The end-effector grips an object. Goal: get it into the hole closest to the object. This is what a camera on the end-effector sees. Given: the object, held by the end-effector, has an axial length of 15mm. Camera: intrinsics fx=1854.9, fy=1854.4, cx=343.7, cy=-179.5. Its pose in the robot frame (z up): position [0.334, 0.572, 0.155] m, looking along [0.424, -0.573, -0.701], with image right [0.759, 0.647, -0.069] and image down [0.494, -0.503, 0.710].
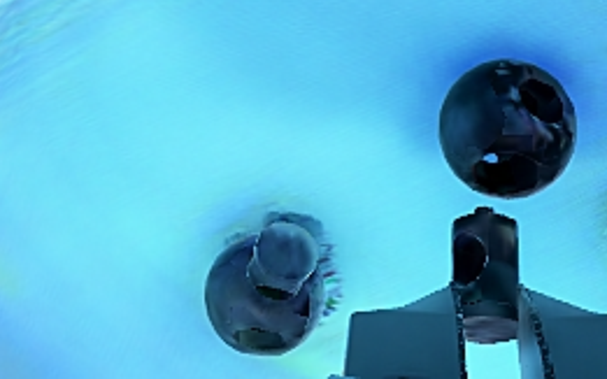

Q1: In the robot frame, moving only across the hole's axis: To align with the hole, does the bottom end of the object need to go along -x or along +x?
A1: +x

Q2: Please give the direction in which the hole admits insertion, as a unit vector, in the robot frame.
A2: [0.00, 0.00, -1.00]

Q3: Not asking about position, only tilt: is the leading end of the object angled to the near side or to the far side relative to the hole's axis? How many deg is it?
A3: 9 deg to the near side

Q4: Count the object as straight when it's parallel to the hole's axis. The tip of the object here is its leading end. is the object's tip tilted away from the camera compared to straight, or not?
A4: no

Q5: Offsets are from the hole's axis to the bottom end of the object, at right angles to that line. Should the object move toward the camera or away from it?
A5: away

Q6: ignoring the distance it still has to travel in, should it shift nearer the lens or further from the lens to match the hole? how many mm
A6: further from the lens, 3.1 mm

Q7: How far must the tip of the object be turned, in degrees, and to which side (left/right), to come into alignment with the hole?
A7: 2 degrees, right

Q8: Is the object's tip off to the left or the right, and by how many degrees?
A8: The left, 2°

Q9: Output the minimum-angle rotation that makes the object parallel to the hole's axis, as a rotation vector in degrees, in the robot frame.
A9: [-5, -8, 0]

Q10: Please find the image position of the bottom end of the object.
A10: [484, 209]

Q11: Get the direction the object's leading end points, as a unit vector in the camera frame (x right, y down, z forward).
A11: [0.03, -0.81, 0.58]

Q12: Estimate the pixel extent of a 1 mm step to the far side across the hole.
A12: 4.5

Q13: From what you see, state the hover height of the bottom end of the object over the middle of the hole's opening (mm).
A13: 7.5

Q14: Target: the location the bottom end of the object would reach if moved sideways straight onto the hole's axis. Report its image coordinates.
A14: [506, 224]

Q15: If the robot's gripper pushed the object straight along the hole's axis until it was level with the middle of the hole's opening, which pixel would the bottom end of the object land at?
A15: [485, 159]

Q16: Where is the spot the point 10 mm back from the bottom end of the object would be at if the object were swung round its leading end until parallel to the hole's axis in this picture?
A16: [483, 281]
